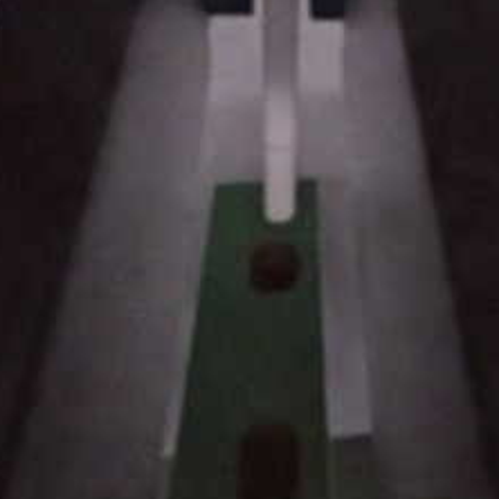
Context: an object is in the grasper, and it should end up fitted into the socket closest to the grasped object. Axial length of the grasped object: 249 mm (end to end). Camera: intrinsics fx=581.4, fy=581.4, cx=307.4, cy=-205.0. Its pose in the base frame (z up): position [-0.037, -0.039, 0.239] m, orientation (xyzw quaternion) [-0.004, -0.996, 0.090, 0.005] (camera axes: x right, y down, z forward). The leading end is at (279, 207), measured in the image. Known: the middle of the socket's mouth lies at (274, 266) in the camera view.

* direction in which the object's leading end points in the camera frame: [-0.02, 0.91, 0.42]
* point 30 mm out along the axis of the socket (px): (266, 168)
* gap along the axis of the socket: 20.0 mm
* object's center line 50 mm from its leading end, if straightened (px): (265, 24)
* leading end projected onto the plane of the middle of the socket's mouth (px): (284, 272)
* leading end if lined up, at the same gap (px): (269, 202)

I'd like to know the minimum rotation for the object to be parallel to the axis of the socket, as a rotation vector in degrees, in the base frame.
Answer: [11, 2, 4]

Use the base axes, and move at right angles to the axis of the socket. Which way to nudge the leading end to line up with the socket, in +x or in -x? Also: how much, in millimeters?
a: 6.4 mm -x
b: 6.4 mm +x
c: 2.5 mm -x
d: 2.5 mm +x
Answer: d

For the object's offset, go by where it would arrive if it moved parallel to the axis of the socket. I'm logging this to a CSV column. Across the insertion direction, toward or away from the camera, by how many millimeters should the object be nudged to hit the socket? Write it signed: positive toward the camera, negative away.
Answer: -1.8

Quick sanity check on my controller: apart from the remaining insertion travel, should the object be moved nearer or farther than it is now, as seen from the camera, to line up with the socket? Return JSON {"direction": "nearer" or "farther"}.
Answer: {"direction": "farther"}

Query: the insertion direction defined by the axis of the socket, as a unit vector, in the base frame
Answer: [-0.05, 0.91, -0.41]

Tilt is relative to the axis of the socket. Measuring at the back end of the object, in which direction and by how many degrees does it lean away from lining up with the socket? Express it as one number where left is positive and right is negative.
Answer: -3°

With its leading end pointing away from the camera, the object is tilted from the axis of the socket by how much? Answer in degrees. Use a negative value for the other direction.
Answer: 11

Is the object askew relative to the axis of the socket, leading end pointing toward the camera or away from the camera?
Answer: away

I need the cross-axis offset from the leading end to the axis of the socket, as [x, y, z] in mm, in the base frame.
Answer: [2.5, -0.5, -1.4]

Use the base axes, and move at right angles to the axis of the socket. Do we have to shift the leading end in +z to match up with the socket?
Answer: no
